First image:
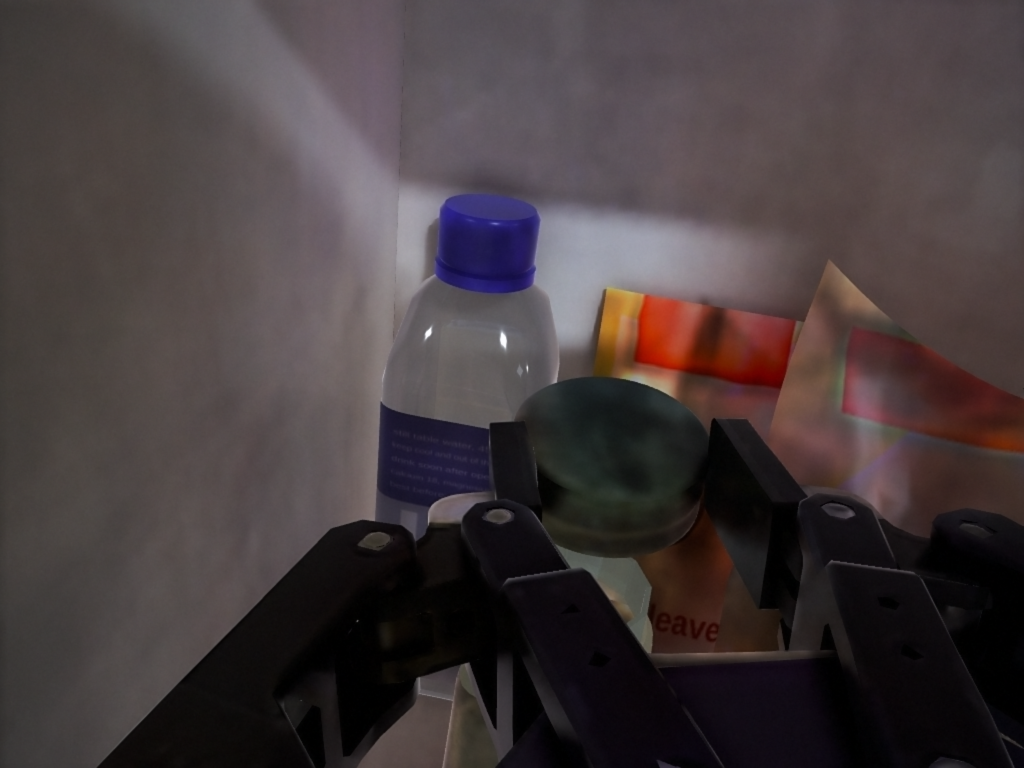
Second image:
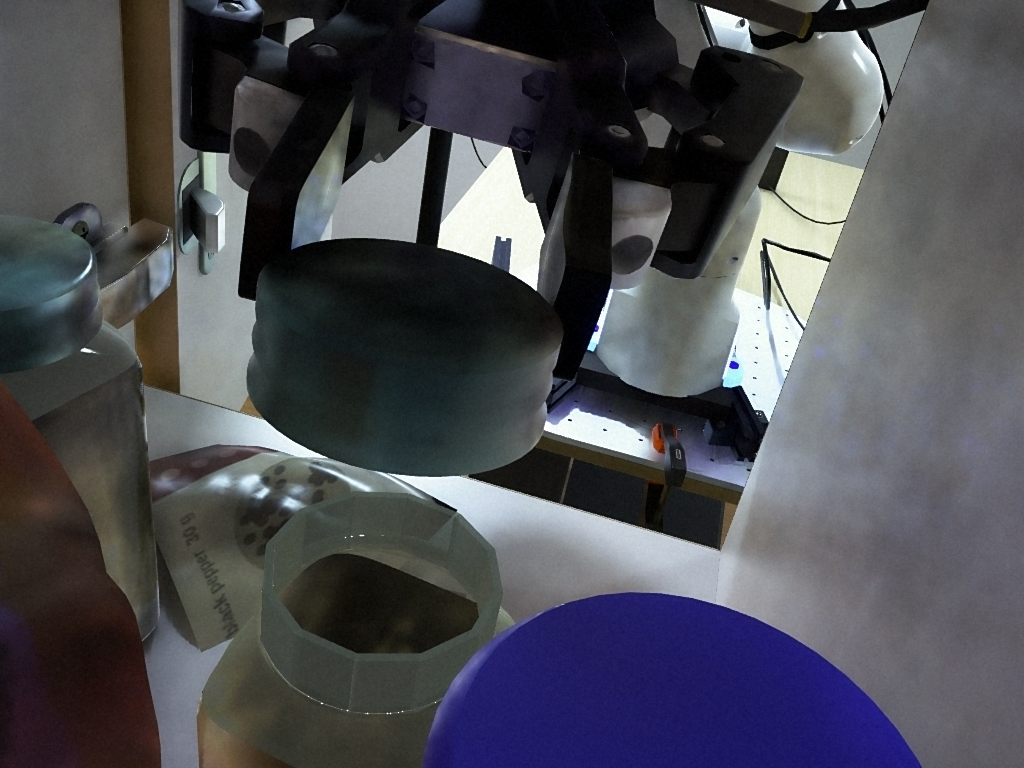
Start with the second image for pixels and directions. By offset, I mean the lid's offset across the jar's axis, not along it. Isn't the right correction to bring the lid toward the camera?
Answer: Yes

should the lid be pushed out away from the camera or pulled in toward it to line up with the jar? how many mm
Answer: pulled in toward the camera, 4.0 mm

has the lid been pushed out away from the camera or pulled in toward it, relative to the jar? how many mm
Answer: pushed out away from the camera, 4.0 mm

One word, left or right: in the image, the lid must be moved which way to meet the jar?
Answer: right

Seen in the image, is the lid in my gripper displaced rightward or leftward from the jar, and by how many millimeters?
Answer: Leftward, 1.1 mm

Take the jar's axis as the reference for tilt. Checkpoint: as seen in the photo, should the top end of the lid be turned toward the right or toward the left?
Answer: left

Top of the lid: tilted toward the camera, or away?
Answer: Away

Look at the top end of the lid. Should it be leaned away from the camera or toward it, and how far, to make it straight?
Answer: Toward the camera, 6 degrees
